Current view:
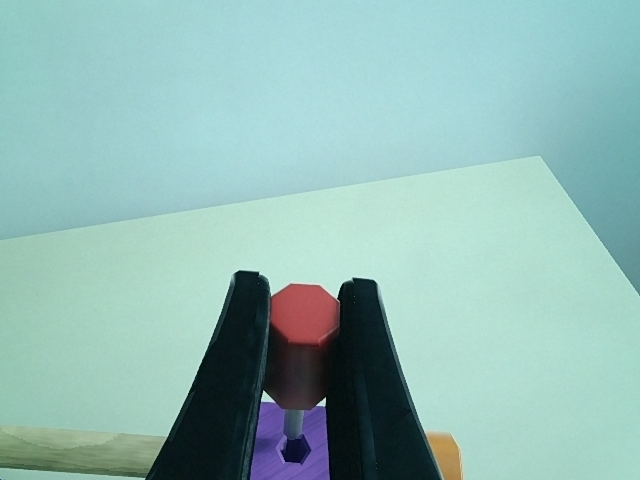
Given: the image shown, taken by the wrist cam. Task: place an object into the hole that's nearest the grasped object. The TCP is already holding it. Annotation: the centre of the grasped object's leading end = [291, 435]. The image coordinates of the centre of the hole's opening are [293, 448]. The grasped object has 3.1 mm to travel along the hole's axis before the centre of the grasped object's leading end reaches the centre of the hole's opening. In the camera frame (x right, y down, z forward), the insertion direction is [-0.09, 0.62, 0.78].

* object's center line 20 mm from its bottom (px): [296, 392]
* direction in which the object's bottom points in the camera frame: [-0.08, 0.67, 0.73]
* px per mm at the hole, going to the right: 4.4
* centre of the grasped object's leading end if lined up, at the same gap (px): [294, 443]
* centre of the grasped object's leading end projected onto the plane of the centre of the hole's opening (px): [290, 441]
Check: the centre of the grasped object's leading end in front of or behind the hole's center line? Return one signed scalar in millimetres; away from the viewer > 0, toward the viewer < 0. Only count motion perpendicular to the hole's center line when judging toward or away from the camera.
1.7
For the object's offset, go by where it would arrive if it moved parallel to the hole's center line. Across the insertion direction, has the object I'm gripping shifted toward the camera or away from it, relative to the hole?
It has shifted away from the camera.
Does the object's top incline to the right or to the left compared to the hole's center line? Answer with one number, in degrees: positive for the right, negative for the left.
-1
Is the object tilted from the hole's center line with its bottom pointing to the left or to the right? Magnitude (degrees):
1° right
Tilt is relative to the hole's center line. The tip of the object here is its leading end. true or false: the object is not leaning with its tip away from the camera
true
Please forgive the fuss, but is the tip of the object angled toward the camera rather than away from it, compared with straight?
Yes
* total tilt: 4°
